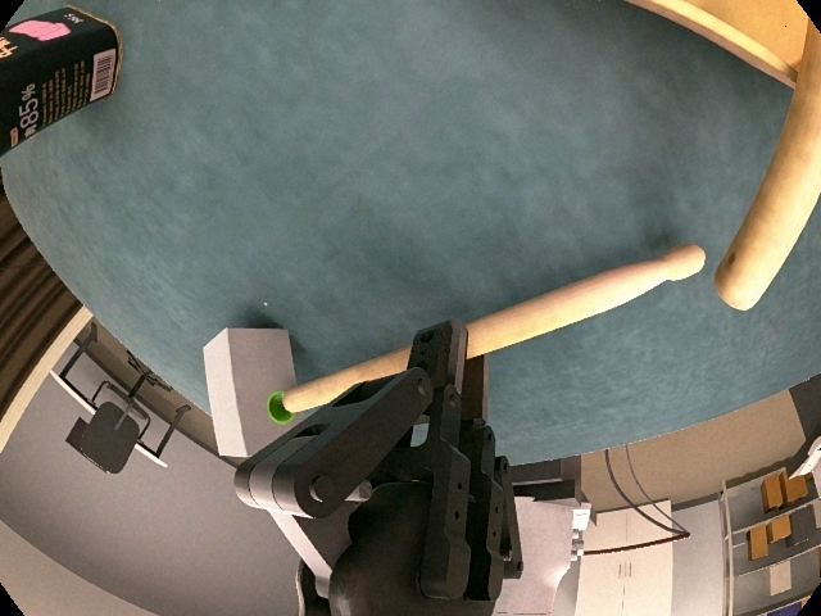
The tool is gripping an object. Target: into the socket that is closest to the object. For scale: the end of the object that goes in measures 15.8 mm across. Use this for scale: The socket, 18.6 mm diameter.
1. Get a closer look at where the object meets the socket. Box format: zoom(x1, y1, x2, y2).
zoom(260, 340, 390, 470)
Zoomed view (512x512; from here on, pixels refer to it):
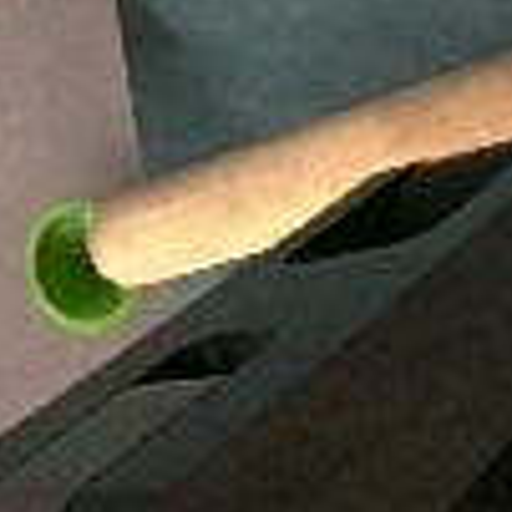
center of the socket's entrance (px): [83, 266]
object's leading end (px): [114, 244]
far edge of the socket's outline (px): [129, 255]
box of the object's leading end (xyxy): [81, 203, 146, 284]
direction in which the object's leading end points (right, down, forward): [-0.83, 0.35, 0.44]
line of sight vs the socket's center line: 29°
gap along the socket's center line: 2.5 mm
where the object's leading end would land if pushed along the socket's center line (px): [107, 245]
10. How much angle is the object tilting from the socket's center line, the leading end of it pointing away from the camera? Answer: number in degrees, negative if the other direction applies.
-8
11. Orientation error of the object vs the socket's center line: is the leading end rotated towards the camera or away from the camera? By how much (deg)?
8° towards
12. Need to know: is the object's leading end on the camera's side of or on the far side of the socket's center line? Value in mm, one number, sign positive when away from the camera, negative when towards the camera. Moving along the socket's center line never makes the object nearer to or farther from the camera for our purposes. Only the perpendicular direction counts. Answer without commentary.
5.6
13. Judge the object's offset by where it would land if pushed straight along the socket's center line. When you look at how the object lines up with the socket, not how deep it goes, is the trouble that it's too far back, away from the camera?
Yes
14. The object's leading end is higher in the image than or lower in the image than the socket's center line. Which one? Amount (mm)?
2.4 mm higher
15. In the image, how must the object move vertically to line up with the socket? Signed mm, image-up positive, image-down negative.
-2.4 mm
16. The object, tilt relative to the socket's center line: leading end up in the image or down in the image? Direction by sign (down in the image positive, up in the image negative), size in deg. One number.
2
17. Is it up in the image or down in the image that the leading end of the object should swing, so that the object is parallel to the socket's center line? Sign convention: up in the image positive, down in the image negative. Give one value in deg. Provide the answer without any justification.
2
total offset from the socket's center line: 6.1 mm
